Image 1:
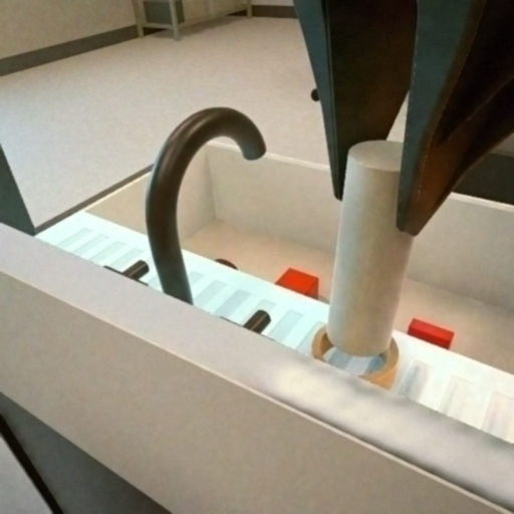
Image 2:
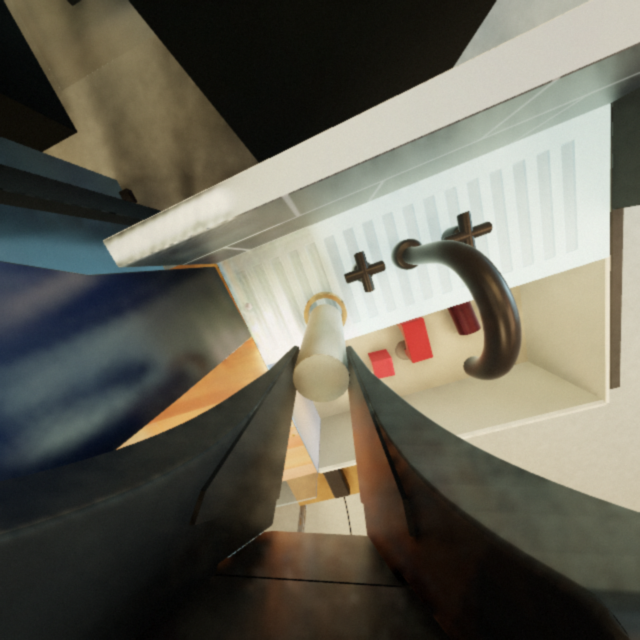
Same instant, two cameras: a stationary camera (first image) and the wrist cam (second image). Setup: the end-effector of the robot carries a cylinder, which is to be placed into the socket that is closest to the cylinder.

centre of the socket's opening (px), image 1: (354, 347)
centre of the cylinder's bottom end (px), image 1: (358, 334)
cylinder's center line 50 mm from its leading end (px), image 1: (374, 244)
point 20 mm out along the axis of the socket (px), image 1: (357, 316)
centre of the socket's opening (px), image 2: (325, 315)
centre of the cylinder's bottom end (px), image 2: (325, 319)
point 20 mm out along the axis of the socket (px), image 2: (325, 321)
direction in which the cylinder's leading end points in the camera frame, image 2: [0.05, -0.35, 0.94]
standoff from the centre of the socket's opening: 7.4 mm
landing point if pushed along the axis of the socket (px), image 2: (325, 317)
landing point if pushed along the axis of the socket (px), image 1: (357, 345)
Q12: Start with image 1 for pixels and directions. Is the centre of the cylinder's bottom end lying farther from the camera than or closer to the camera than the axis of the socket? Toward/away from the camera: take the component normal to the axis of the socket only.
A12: farther
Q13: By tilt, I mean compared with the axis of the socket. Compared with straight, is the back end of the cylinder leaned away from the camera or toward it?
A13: Away from the camera
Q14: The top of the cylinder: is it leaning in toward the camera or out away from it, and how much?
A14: Out away from the camera, 2.8 degrees
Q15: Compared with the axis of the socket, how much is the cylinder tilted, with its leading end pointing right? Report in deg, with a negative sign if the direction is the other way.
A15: -3.2
